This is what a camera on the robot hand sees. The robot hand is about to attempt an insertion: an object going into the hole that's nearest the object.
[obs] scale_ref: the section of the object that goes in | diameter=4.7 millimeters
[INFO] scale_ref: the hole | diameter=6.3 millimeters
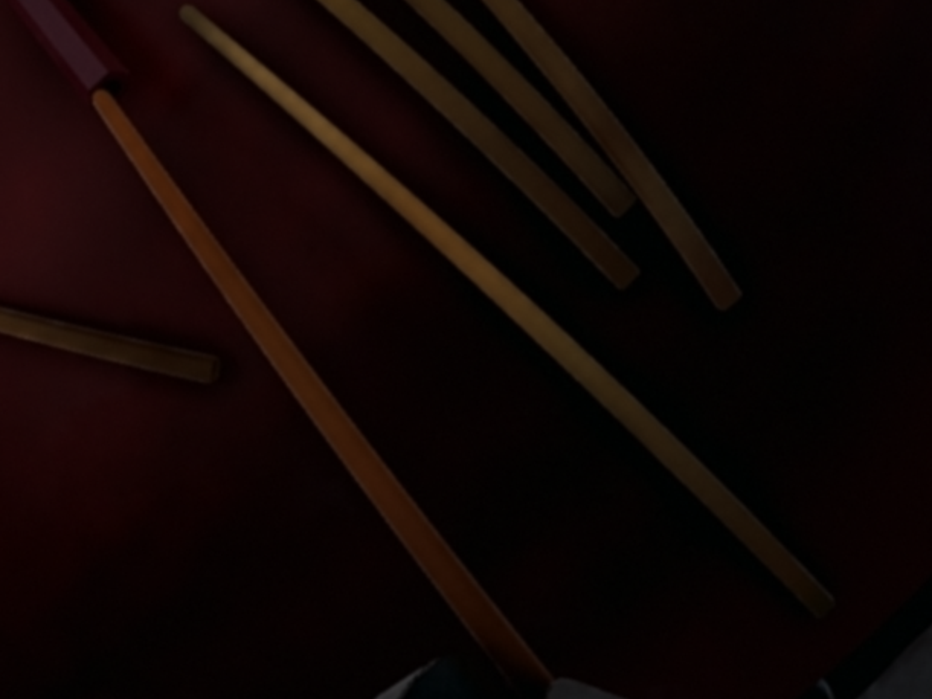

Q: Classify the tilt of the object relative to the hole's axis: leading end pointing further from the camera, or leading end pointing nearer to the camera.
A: Nearer
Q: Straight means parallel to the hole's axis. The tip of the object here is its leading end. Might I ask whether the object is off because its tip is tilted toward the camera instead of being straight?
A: Yes
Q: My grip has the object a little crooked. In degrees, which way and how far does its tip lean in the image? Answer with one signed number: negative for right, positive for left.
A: -3°
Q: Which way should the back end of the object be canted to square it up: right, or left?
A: It should be canted right.
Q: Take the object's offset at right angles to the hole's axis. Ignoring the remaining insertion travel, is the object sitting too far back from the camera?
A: No.
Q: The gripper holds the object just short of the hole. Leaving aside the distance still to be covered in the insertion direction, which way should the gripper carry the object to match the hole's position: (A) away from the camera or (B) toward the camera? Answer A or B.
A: A
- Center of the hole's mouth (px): (109, 90)
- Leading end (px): (98, 94)
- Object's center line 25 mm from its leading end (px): (152, 171)
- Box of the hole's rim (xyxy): [97, 79, 120, 100]
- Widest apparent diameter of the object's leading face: 18 px
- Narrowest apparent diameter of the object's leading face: 10 px
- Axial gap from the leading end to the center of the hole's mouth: 2.1 mm
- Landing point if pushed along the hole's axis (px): (94, 88)
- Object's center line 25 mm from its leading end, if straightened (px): (155, 165)
